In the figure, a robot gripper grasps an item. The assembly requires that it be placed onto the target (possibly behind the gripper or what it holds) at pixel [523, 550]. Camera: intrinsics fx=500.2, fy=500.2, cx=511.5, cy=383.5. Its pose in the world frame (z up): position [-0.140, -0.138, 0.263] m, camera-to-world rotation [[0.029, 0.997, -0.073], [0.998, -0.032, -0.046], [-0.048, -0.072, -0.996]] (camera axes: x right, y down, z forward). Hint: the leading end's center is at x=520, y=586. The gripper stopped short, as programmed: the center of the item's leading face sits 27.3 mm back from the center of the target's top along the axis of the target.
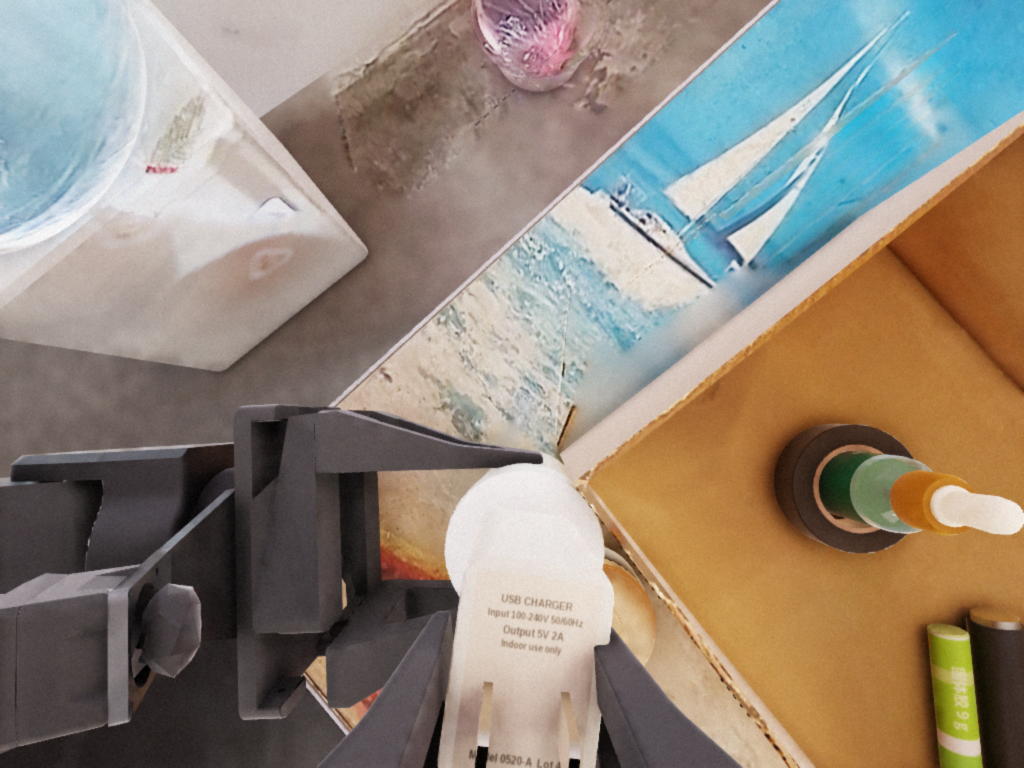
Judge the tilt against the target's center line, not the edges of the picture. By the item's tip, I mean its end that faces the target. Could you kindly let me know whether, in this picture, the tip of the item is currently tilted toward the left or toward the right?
The tip is tilted toward the left.

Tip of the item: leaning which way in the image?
Left

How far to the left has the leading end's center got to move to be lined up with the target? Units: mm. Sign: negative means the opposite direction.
-0.3

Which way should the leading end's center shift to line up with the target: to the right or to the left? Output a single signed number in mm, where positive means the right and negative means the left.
0.3

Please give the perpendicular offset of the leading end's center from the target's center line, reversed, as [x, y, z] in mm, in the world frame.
[-2.3, 0.3, 0.0]

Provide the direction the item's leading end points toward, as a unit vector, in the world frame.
[0.00, -0.06, -1.00]
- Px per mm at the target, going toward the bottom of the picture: 3.2
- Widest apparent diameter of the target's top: 163 px
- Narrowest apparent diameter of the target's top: 157 px

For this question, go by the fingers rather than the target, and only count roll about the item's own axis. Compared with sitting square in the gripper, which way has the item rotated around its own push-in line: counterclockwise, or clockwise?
It has rotated clockwise, by 9 degrees.

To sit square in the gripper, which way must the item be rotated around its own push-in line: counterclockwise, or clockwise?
It must be rotated counterclockwise, by 9 degrees.
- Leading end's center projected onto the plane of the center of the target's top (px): x=522, y=558

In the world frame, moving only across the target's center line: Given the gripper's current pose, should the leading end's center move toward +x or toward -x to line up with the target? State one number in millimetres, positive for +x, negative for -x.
-2.3

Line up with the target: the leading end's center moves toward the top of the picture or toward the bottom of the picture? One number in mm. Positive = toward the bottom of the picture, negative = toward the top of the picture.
-2.3

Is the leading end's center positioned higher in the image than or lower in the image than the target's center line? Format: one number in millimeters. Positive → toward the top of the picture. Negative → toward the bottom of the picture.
-2.3
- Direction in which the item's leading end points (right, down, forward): [-0.01, 0.08, 1.00]
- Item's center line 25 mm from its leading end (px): x=523, y=625
